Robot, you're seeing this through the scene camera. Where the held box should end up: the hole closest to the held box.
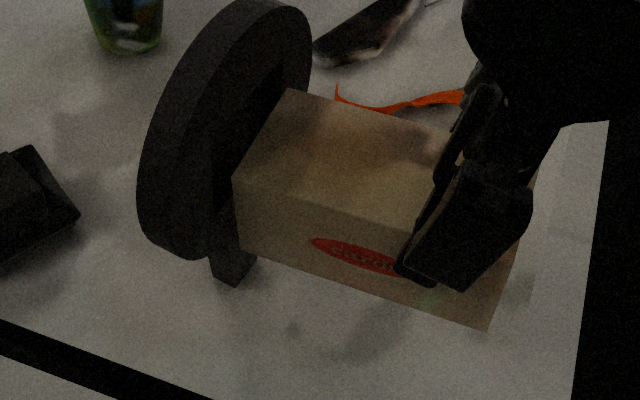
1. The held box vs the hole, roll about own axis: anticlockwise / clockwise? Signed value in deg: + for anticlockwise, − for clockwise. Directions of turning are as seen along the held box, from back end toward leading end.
2
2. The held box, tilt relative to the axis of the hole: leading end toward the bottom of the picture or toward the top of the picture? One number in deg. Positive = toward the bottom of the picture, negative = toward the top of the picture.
7
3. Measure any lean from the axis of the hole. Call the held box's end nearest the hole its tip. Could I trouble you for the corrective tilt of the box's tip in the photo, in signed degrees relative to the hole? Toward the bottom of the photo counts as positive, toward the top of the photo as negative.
-7°
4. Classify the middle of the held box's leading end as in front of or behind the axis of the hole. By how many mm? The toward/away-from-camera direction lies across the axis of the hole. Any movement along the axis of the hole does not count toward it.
behind, 6.3 mm
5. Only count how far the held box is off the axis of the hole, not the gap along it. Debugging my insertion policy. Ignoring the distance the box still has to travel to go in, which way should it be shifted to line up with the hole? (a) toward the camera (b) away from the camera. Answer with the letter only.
a
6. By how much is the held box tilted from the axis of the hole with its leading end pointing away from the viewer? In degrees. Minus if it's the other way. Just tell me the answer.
-1
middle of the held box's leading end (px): (262, 168)
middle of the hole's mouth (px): (248, 138)
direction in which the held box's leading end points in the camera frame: [-0.93, -0.29, 0.22]
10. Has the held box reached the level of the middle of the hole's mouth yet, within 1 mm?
no
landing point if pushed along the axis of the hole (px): (243, 159)
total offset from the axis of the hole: 13.2 mm
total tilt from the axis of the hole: 7 degrees
